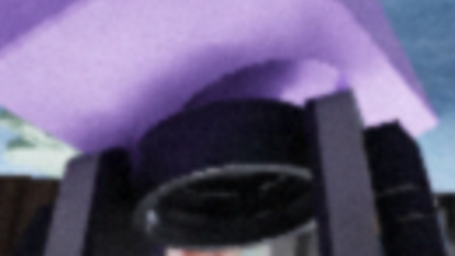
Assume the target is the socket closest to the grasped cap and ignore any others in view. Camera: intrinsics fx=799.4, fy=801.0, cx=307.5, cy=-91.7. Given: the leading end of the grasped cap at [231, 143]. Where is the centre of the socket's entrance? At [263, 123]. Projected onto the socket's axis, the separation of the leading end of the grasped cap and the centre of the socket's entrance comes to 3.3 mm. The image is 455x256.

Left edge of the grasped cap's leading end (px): [134, 160]
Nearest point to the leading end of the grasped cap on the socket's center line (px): [268, 141]

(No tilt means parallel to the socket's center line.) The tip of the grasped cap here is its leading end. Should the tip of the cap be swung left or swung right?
It should be swung left.

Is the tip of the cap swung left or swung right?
It's swung right.

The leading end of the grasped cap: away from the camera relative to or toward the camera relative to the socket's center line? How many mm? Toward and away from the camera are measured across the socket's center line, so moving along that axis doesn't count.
Toward, 2.8 mm

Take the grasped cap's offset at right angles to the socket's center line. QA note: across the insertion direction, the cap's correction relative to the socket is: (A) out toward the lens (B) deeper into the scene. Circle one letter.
B
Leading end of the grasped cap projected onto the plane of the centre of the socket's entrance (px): [226, 125]

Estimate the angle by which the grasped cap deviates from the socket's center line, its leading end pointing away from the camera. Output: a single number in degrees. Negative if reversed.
-5

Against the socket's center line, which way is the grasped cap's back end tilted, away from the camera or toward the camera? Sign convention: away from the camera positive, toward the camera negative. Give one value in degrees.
5
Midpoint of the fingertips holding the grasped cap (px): [231, 200]
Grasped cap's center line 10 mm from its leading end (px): [237, 209]
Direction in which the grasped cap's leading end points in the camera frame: [-0.14, -0.73, 0.67]
